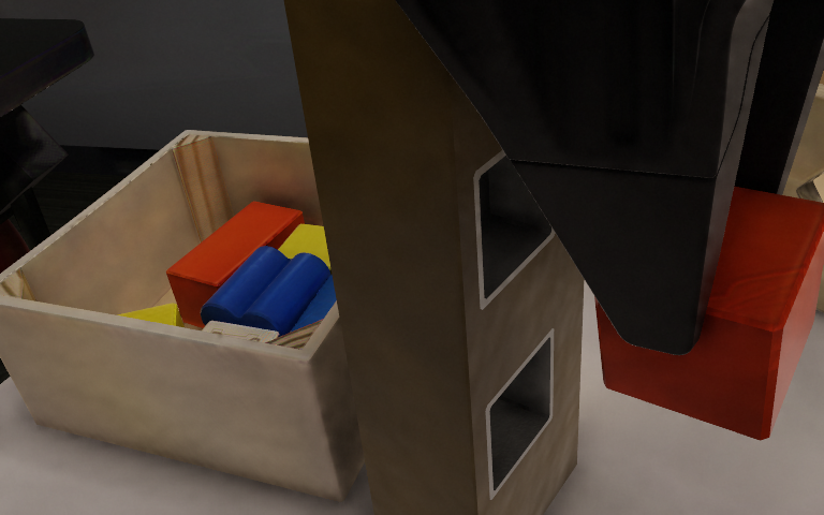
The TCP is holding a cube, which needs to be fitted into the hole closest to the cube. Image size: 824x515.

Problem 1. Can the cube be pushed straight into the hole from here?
No. Turn the cube 12° clockwise, as seen from its tail end. Shift the cube 8.0 mm toward the top of the picture and 15.5 mm away from the viewer. Then push it straight in.
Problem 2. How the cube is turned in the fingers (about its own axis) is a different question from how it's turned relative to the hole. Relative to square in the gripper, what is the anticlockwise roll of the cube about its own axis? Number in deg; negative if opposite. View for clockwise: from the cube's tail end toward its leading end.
+17
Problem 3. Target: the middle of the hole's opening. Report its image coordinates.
[519, 208]
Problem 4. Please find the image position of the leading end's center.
[629, 280]
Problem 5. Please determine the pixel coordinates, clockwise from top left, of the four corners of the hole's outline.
[478, 177], [553, 117], [551, 232], [484, 301]
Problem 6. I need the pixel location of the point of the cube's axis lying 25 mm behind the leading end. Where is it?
[775, 318]
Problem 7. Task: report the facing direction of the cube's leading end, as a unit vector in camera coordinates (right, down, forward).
[-0.81, -0.23, 0.54]
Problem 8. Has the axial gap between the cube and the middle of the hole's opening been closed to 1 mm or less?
no
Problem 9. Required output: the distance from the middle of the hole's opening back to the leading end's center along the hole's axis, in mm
32.3 mm
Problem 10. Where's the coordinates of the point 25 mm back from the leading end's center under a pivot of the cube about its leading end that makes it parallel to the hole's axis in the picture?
[774, 322]
